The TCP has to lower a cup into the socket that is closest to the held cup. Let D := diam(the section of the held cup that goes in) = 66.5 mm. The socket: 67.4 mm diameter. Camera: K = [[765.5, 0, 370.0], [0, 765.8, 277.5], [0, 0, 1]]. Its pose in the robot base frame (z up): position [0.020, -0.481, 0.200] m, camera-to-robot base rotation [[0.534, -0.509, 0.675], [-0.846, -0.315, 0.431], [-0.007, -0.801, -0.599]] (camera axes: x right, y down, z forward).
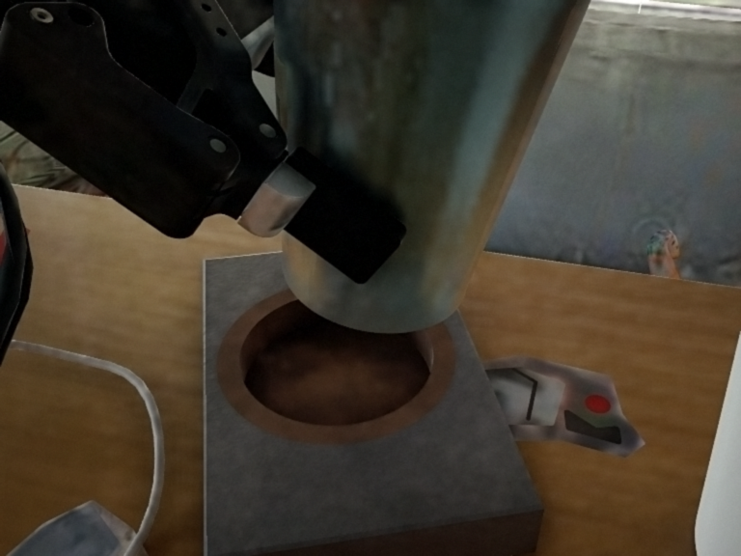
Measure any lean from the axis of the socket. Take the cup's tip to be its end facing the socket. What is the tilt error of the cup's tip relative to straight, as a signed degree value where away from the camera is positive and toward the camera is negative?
+2°
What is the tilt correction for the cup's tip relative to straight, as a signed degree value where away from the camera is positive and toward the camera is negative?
-2°
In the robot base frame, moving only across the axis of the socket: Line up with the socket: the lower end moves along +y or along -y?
+y
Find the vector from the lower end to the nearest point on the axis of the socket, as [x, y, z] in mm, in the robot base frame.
[-21.0, 2.5, 0.0]
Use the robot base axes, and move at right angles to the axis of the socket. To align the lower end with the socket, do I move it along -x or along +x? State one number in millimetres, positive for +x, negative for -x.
-21
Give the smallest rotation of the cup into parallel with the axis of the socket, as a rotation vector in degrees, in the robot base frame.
[-8, -3, 0]
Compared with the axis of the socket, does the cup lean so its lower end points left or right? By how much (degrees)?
Left, 8°
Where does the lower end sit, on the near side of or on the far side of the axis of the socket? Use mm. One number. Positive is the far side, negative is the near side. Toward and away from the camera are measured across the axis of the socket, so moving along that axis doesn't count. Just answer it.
16
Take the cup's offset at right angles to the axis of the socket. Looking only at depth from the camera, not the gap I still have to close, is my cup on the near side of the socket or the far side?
It's on the far side.
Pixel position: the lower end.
(375, 270)
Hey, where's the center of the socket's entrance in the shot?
(337, 352)
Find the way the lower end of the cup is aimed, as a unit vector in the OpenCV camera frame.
[-0.14, 0.77, 0.62]
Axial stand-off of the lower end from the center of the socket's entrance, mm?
23 mm
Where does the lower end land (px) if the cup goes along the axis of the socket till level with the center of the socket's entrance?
(375, 321)
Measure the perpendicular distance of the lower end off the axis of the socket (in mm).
21 mm
